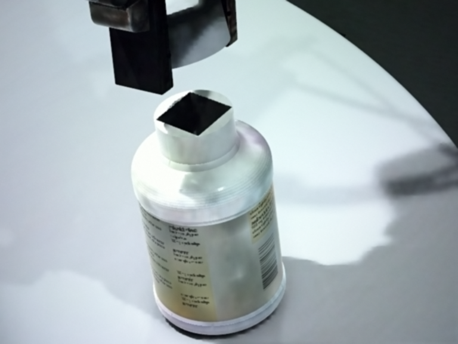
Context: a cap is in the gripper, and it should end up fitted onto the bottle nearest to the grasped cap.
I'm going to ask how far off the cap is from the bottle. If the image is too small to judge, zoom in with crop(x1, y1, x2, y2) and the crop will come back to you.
crop(90, 10, 320, 240)
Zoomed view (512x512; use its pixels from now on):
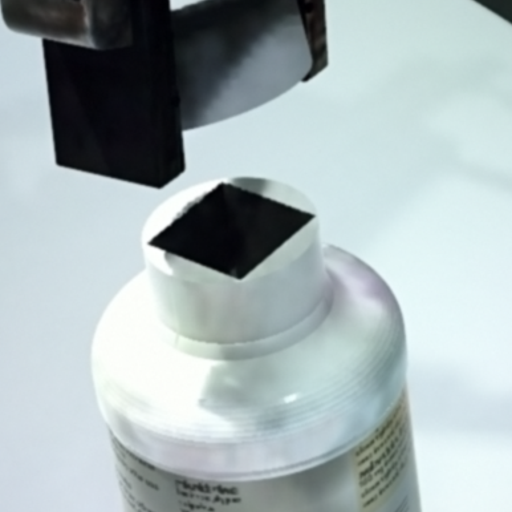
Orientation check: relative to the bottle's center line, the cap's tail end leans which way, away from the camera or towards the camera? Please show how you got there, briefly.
If it were straight, the cap would be seen about 57° from end-on
It's seen about 73° from end-on
Its tail end leans 73 - 57 = 16° away from the camera, so its lower end points towards the camera
Answer: away
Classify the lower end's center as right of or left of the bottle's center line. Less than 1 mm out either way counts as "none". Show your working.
Lower end at [198, 89], bottle at [230, 229]
Gap along the axis ≈ 29.0 mm
Pushed straight on, it lands at [220, 230]
Its miss has a component of 10.0 px left
Scale that way ≈ 5.81 px/mm
Offset = 10.0 / 5.81 = 1.7 mm
Answer: left
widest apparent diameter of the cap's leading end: 235 px
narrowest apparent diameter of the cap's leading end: 71 px
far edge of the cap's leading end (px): [197, 54]
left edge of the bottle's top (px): [140, 242]
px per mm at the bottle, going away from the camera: 3.4
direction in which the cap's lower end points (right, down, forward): [0.25, 0.89, 0.39]
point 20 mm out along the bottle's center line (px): [215, 133]
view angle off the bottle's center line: 55°
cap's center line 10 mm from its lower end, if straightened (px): [190, 38]
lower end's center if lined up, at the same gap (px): [208, 88]
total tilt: 17°
